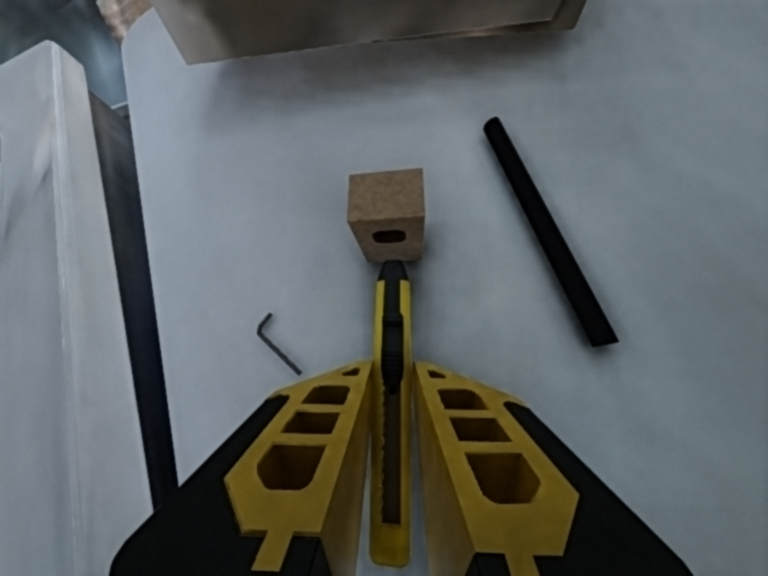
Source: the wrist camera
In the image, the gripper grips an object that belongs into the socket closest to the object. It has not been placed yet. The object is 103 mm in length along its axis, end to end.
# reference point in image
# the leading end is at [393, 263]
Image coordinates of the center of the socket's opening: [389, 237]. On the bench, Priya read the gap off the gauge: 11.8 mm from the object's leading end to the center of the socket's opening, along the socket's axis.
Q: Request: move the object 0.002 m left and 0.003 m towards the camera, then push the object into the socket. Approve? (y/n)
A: No. Tilt the object's rear end 3° away from the camera, pivoting on its leading end. Then make that move, and slide it straight in.
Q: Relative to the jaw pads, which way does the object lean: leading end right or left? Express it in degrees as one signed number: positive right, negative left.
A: +1
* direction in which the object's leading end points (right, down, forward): [0.02, -0.94, 0.34]
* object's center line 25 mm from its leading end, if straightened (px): [394, 317]
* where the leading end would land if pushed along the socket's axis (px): [393, 239]
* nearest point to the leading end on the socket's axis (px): [389, 260]
